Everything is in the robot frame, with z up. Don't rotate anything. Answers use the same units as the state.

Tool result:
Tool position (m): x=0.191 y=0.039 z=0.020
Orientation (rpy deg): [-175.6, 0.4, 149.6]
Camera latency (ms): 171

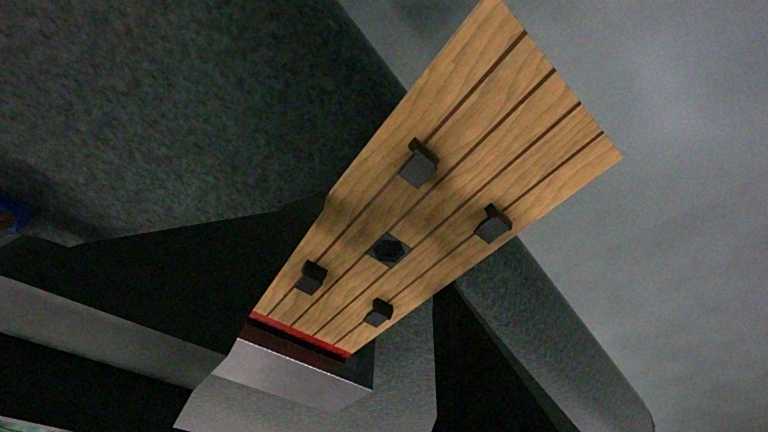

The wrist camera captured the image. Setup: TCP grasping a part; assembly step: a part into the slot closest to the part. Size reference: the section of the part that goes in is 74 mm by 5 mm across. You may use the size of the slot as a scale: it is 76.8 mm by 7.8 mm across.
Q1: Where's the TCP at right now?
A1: x=0.191 y=0.039 z=0.020
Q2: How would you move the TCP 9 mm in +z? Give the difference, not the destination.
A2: x=0.000 y=0.000 z=0.009
